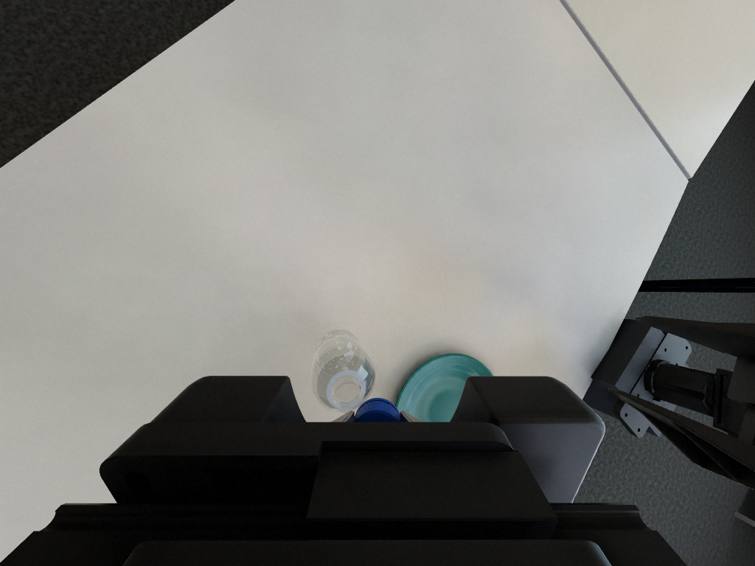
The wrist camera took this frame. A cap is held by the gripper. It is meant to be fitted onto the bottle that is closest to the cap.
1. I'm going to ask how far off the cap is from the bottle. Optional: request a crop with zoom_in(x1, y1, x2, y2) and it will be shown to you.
zoom_in(290, 370, 410, 490)
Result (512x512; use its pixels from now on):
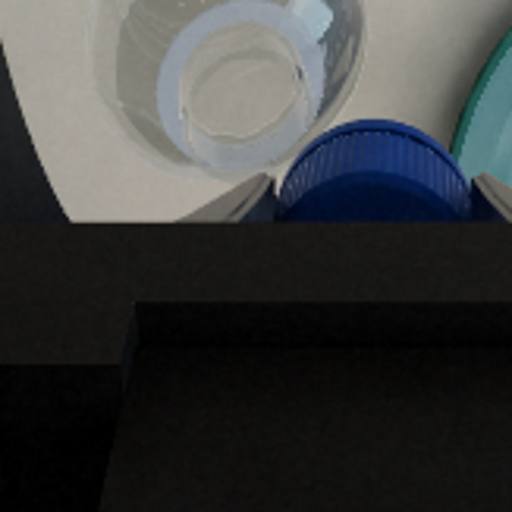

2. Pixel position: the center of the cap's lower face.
(375, 218)

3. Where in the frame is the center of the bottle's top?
(249, 116)

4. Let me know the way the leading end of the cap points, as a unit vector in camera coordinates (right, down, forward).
[0.03, 0.01, 1.00]

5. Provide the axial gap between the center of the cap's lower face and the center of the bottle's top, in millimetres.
30.4 mm

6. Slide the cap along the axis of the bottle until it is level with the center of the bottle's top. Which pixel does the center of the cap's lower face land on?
(336, 121)

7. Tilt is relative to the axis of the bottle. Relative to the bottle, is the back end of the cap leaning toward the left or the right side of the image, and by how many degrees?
Toward the left side, 15 degrees

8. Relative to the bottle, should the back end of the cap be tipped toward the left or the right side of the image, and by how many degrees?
Toward the right side, 15 degrees

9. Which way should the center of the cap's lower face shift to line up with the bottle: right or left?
Left

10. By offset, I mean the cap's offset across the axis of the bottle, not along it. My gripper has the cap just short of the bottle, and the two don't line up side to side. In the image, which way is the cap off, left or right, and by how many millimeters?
Right, 14.4 mm

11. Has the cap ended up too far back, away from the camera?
Yes

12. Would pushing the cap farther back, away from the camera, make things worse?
Yes
